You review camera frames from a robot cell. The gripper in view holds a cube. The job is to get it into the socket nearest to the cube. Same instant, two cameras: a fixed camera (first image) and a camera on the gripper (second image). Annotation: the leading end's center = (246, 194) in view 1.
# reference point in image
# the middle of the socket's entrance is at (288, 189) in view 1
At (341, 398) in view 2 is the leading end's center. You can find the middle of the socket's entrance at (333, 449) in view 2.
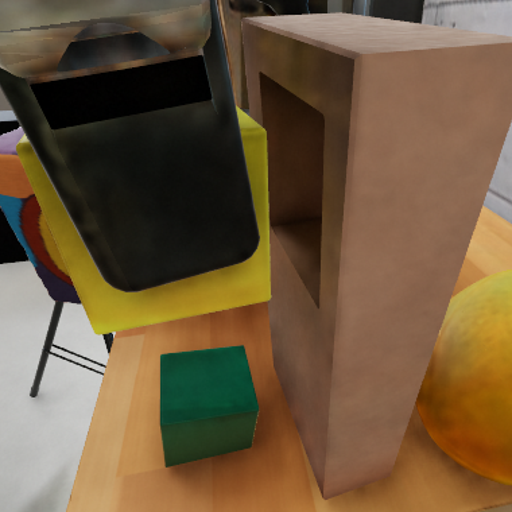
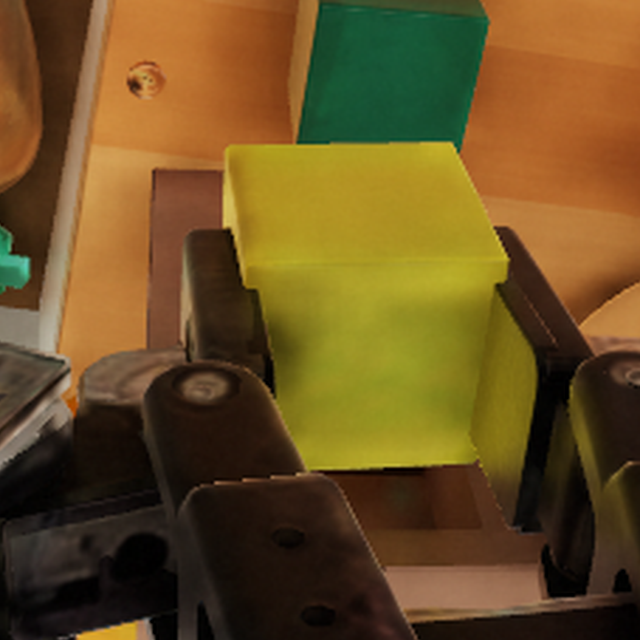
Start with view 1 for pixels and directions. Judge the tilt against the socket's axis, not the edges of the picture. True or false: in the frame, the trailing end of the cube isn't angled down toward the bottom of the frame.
True
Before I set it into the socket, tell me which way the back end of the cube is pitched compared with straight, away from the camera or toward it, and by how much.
Toward the camera by 3°
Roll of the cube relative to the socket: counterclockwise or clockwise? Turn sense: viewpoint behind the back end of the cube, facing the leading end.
counterclockwise
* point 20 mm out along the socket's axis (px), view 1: (182, 206)
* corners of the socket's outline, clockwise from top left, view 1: (258, 70), (325, 115), (319, 310), (270, 225)
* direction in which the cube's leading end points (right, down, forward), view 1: [0.94, -0.20, 0.29]
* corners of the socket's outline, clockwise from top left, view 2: (200, 376), (439, 381), (483, 529), (205, 527)
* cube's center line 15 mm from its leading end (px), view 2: (350, 301)
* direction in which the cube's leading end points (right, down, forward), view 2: [-0.01, 0.90, 0.44]
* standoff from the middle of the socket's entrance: 8.1 mm
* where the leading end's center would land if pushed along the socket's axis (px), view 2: (335, 449)
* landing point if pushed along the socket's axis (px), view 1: (288, 187)
